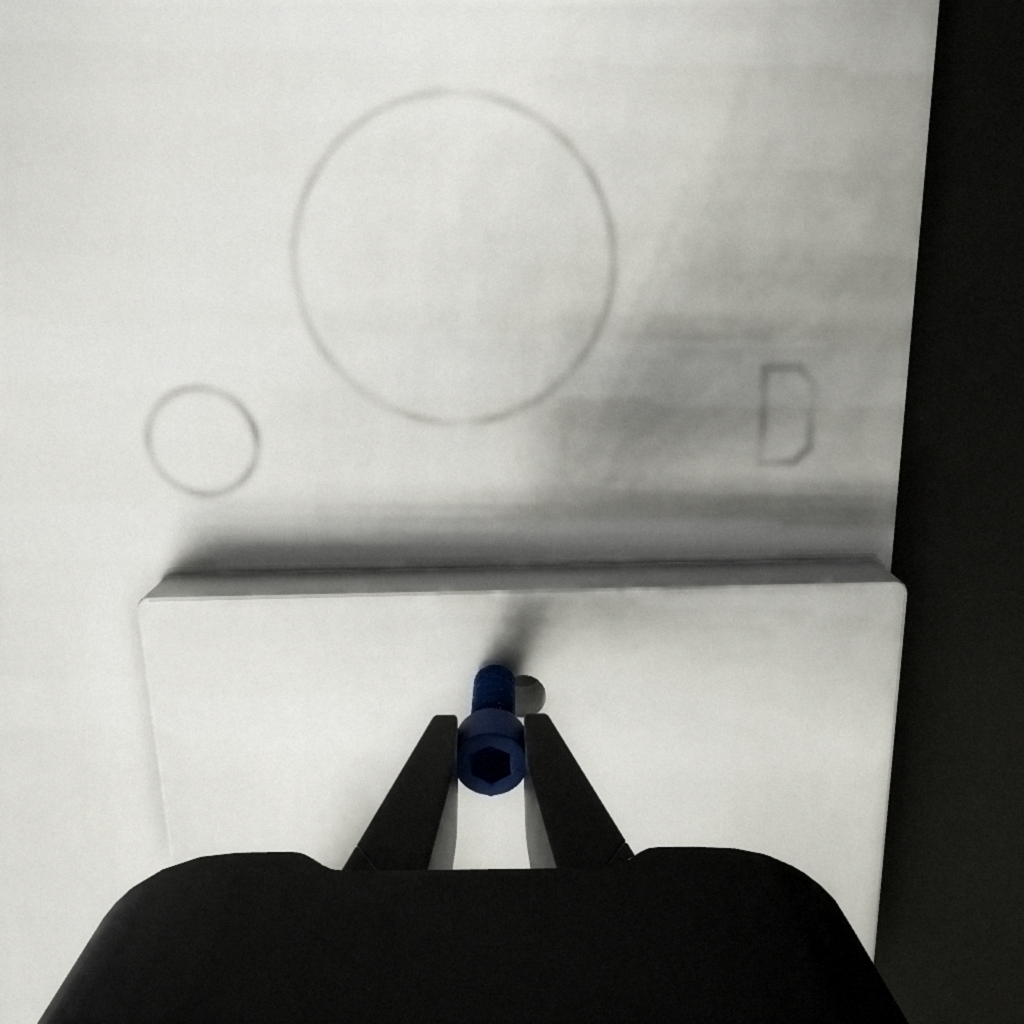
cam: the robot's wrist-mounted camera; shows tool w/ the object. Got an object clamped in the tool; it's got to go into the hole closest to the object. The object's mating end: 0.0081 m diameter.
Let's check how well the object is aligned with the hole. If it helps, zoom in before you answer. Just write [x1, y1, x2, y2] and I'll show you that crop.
[440, 630, 620, 810]
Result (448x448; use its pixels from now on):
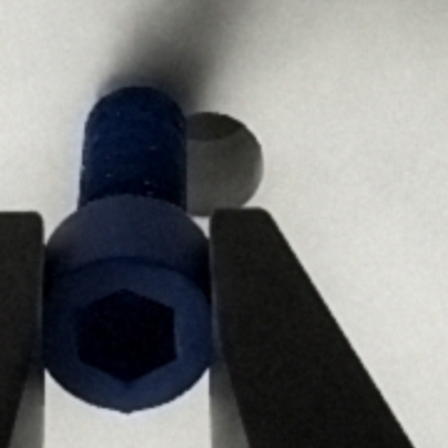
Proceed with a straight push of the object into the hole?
No. Tilt the object's back end 4.5° nearer to the camera, pivoting on its leading end. Shift the object 6 mm to the right and 4 mm further from the camera. Then push it straight in.
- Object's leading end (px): (135, 128)
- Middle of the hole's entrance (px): (207, 165)
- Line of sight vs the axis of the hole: 25.9°
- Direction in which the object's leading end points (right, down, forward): [0.01, -0.33, 0.94]
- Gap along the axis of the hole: 1 mm
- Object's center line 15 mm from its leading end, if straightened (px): (132, 215)
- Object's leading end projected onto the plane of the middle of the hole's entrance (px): (136, 125)
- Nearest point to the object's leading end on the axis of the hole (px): (207, 168)
